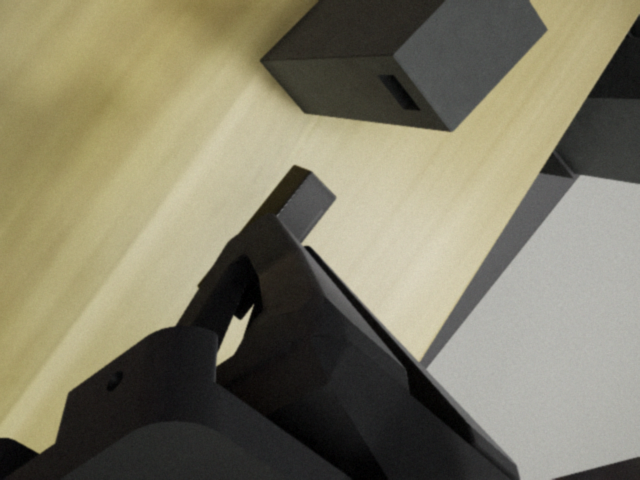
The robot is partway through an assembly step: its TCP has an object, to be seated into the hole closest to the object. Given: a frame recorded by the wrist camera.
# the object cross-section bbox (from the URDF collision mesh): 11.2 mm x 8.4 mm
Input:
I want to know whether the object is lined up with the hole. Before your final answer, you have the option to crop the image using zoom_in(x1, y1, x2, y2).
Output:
zoom_in(230, 60, 490, 320)
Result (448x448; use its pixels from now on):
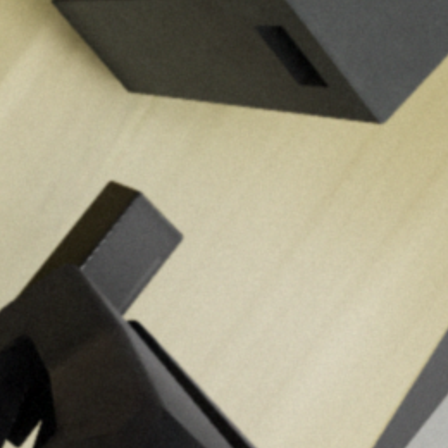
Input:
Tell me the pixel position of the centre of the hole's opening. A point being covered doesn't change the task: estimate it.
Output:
(290, 56)
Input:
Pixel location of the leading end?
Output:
(147, 208)
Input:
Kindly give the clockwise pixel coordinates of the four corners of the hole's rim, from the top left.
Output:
(252, 25), (281, 25), (329, 87), (298, 84)
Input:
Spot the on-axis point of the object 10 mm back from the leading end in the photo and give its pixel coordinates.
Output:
(105, 261)
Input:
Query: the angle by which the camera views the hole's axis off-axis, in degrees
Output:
70.2
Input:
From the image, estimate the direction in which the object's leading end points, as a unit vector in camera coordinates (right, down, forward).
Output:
[0.61, -0.78, 0.14]
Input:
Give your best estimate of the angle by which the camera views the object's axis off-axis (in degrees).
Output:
78.5
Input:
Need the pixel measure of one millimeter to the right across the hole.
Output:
6.9
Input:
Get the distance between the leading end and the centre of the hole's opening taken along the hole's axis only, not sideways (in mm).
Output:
30.3
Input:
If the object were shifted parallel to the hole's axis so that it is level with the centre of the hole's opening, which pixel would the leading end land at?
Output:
(287, 62)
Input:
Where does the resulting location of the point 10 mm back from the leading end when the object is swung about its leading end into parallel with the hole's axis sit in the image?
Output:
(100, 257)
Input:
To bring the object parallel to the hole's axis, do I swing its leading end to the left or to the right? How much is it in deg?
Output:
5.2° right
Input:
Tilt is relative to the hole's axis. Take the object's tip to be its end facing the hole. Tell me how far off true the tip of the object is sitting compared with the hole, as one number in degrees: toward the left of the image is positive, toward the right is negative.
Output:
5.2°
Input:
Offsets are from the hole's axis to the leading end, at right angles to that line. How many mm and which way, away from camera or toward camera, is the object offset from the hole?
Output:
2.7 mm away from the camera.
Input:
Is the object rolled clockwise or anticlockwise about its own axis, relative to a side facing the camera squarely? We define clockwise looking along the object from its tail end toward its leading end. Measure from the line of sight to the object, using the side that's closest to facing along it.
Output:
clockwise
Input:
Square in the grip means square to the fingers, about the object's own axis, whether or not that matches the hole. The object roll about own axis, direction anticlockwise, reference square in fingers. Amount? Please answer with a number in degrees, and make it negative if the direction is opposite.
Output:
-6.3
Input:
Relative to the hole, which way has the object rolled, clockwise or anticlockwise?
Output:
clockwise
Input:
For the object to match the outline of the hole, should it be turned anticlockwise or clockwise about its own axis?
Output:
anticlockwise
